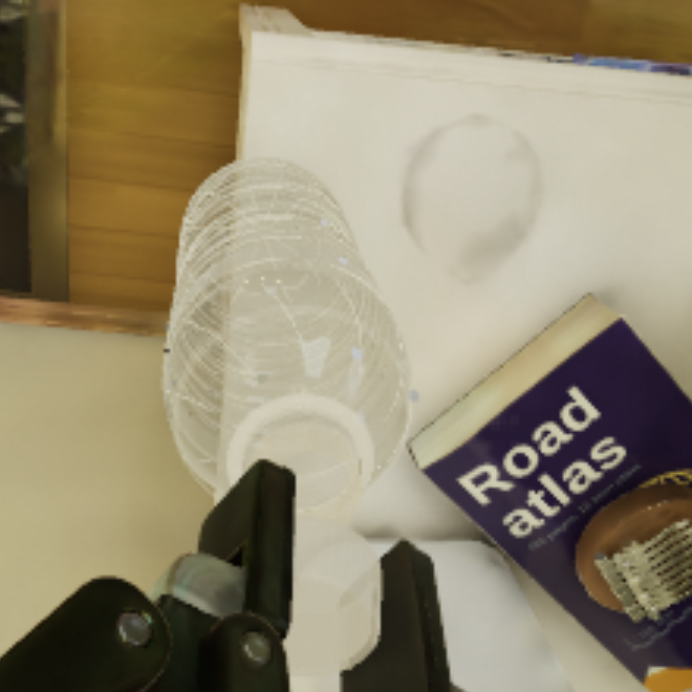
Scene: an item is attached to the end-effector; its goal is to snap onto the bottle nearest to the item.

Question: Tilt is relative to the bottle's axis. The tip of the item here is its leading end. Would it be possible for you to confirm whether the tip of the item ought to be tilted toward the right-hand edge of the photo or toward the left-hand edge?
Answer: It ought to be tilted toward the left-hand edge.

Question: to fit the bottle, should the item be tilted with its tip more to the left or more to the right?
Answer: left

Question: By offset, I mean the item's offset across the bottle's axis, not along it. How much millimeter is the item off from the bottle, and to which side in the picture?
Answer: 2.7 mm to the left

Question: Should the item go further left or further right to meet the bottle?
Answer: right

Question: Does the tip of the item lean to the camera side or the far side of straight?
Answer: It leans to the camera side, by 11°.

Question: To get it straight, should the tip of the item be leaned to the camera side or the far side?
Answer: Lean it 11° to the far side.

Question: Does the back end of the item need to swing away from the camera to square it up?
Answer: No

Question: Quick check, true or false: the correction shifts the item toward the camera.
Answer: True

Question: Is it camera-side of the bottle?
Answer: No.
